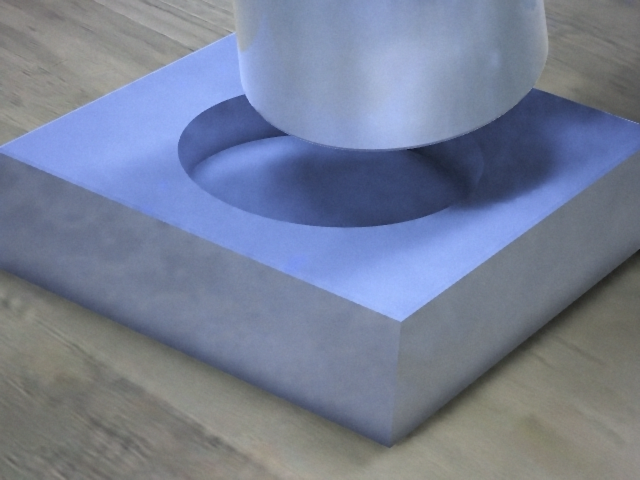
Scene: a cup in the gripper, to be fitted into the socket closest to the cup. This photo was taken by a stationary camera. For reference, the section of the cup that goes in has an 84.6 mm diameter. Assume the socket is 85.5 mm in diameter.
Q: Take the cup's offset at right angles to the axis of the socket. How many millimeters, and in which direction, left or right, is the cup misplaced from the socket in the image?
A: 15 mm, right

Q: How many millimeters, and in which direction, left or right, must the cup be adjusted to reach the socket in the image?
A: 15 mm, left

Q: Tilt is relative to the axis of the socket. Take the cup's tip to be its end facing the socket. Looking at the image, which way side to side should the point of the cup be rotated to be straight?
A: Left

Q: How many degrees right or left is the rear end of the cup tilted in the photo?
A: 9.2° left.

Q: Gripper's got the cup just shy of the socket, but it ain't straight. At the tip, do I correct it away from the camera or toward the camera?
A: Toward

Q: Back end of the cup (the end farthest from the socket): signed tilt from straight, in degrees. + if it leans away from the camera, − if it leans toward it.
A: -11.1°

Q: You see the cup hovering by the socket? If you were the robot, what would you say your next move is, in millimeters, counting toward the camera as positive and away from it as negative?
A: +4 mm

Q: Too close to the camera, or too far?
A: Too far.

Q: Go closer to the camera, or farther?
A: Closer.
